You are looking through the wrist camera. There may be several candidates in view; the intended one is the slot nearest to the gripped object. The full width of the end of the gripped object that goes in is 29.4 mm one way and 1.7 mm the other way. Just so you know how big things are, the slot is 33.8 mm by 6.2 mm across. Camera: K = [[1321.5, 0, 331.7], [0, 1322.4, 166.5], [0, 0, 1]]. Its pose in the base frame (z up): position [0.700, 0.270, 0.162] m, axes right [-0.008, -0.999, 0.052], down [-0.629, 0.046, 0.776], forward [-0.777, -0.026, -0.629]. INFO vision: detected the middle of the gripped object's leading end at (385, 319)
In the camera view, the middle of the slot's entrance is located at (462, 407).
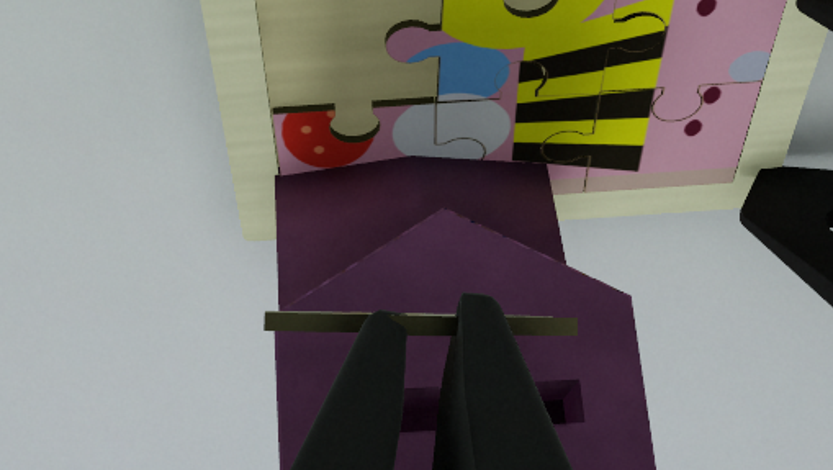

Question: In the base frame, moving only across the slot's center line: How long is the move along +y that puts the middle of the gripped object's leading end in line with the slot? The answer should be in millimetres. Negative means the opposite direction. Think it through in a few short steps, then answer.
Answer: Move right ≈ 12.0 mm, along [-0.02, -1.00, 0.05]
Move down in the image ≈ 5.1 mm, along [-0.29, 0.05, 0.95]
y: 12.0 × -1.0 + 5.1 × 0.05 = -11.7 mm
Final answer: -11.7
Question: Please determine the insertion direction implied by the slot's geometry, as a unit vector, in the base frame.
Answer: [-0.96, 0.00, -0.29]
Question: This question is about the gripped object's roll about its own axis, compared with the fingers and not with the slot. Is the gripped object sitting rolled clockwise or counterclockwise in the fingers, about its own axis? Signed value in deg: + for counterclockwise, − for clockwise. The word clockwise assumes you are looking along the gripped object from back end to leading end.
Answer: 7
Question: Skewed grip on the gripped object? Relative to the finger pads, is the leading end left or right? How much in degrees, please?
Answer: Left, 3 degrees
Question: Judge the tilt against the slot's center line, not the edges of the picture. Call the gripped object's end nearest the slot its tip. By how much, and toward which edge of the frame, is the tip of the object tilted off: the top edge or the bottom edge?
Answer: 16° toward the top edge
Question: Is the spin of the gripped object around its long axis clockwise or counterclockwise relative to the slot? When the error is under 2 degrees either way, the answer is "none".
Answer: Clockwise
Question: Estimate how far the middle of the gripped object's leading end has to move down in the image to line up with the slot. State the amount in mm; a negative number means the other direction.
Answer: 5.1
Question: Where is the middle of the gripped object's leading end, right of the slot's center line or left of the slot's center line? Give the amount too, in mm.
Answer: Left, 12.0 mm
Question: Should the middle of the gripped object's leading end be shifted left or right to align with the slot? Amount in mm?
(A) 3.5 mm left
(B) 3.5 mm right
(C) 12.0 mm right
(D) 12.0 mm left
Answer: C
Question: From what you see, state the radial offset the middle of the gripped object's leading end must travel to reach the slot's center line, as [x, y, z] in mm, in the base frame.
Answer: [-1.7, -11.8, 5.4]
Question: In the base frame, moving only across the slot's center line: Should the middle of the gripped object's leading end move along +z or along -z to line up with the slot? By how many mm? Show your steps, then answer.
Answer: Move right ≈ 12.0 mm, along [-0.02, -1.00, 0.05]
Move down in the image ≈ 5.1 mm, along [-0.29, 0.05, 0.95]
z: 12.0 × 0.05 + 5.1 × 0.95 = 5.4 mm
Final answer: +z, 5.4 mm
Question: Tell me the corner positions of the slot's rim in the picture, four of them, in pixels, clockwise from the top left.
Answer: (341, 391), (579, 379), (585, 422), (344, 435)
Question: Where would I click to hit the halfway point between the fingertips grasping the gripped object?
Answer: (425, 348)
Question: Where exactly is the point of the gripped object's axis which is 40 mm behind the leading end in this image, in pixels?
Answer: (418, 324)
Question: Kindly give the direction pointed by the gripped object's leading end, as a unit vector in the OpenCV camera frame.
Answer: [-0.04, 0.10, 0.99]
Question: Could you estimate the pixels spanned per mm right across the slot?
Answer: 7.1
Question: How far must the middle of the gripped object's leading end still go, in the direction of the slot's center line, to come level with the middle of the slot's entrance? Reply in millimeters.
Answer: Unclear when looking along the axis: probably 20 to 40 mm. A side view would settle it.
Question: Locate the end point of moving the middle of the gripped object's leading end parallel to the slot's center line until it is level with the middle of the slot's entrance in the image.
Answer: (376, 371)
